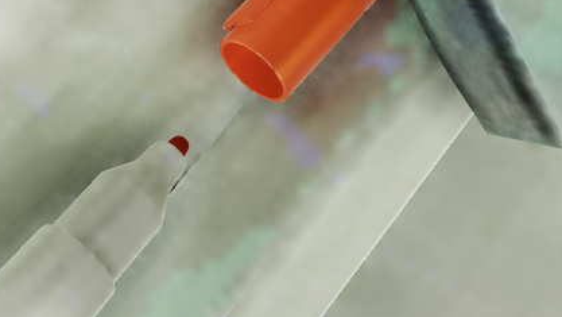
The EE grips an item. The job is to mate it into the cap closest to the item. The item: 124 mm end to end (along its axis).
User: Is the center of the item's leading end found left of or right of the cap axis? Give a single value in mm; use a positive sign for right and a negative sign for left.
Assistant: 0
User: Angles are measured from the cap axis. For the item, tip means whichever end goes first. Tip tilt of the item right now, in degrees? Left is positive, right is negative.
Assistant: +2°
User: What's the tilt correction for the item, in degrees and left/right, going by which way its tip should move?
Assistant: 2° right
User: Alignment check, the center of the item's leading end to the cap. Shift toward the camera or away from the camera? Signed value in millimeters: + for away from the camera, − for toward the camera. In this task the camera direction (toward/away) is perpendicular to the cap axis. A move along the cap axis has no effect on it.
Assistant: 0
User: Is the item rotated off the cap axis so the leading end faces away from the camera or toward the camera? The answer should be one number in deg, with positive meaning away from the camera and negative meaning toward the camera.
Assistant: 11
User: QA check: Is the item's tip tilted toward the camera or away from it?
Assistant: The tip is tilted 11° away from the camera.
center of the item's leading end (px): (184, 139)
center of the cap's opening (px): (252, 70)
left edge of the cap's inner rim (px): (224, 45)
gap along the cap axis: 19 mm
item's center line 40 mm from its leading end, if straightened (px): (27, 303)
